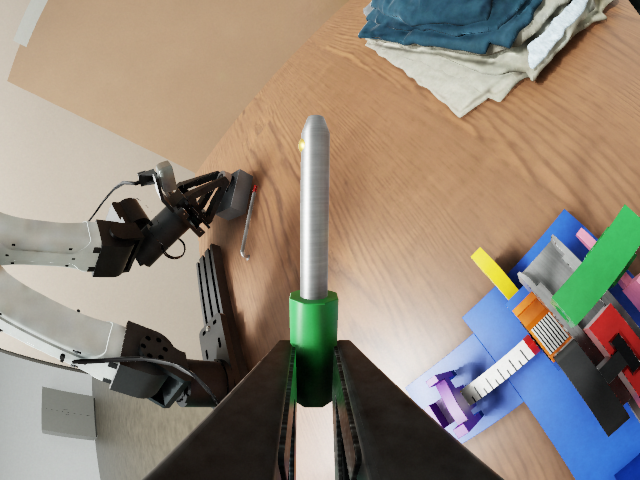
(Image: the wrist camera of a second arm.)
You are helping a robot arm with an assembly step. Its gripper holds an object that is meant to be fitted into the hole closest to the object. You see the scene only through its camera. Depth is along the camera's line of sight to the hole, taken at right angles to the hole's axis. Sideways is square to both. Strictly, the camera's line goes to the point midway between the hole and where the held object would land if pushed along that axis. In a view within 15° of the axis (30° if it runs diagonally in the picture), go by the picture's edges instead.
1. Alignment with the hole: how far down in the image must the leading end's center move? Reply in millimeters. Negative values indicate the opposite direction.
2.7
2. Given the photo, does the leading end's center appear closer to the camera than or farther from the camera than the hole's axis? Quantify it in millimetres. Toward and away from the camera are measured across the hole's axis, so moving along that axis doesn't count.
Unclear from this view: somewhere between 12.0 mm closer and 7.0 mm farther. A closer look or another angle would help.
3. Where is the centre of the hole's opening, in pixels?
[229, 183]
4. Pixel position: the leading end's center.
[226, 180]
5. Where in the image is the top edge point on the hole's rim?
[233, 176]
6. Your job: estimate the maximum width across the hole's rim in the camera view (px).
18
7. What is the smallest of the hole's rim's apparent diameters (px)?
7
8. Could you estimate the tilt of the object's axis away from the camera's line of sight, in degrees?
62.4
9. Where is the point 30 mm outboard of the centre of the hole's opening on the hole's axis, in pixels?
[215, 176]
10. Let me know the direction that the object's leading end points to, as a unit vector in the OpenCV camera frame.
[0.64, 0.19, 0.75]
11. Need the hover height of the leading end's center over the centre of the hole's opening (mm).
6.5
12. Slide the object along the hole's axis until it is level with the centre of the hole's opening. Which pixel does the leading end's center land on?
[229, 182]
